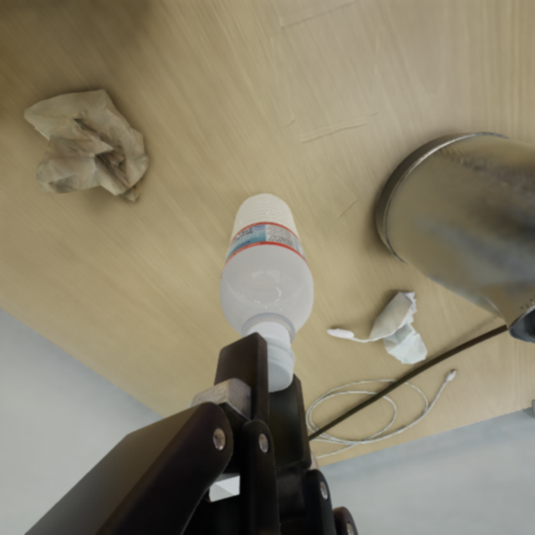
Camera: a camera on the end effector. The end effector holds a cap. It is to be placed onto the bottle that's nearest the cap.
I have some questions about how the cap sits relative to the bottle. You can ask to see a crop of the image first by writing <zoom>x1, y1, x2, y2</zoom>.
<zoom>210, 320, 310, 420</zoom>
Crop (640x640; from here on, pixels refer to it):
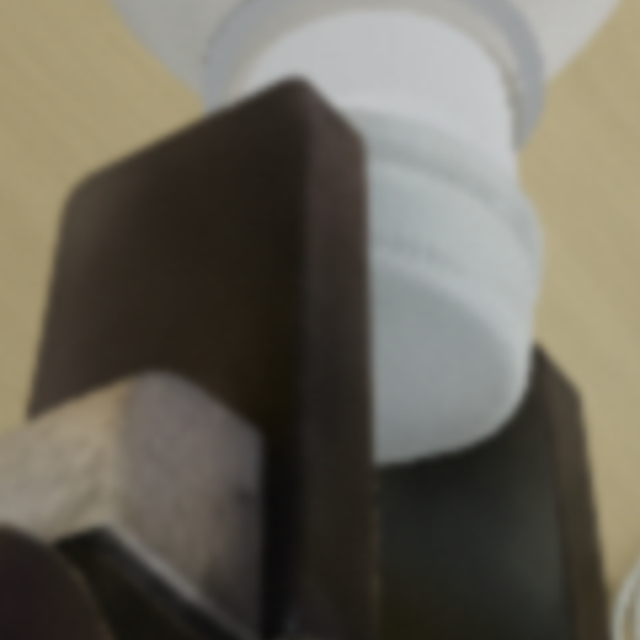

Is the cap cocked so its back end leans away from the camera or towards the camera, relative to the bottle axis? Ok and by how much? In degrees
away, 4.2°

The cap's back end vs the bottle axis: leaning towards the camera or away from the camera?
away

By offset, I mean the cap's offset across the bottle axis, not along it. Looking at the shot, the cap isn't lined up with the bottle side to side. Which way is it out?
Left

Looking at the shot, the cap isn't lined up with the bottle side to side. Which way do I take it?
Right
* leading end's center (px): (359, 228)
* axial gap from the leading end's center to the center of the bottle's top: 3.2 mm
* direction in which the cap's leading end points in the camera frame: [0.13, -0.57, 0.81]
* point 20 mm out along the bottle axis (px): (386, 431)
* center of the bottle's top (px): (377, 196)
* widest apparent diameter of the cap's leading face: 366 px
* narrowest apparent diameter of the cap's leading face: 226 px
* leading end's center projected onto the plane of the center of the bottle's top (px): (358, 196)

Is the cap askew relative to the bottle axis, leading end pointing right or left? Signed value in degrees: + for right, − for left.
8.8
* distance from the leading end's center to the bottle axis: 1.5 mm
